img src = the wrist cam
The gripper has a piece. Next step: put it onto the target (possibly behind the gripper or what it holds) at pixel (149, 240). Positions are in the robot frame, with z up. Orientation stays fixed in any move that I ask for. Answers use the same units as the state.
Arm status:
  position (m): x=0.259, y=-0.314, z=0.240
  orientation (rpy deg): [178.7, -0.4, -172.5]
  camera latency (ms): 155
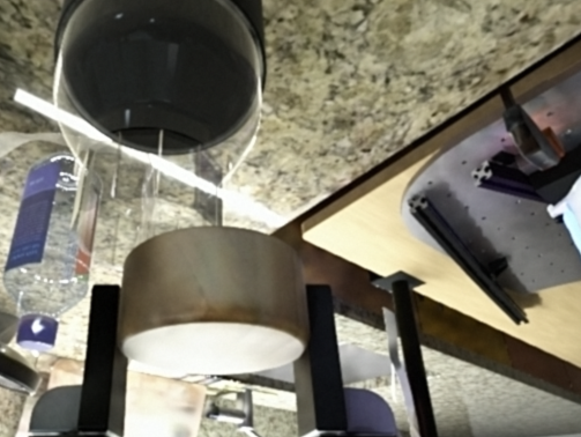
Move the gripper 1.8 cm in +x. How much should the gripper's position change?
x=0.018, y=0.000, z=0.000
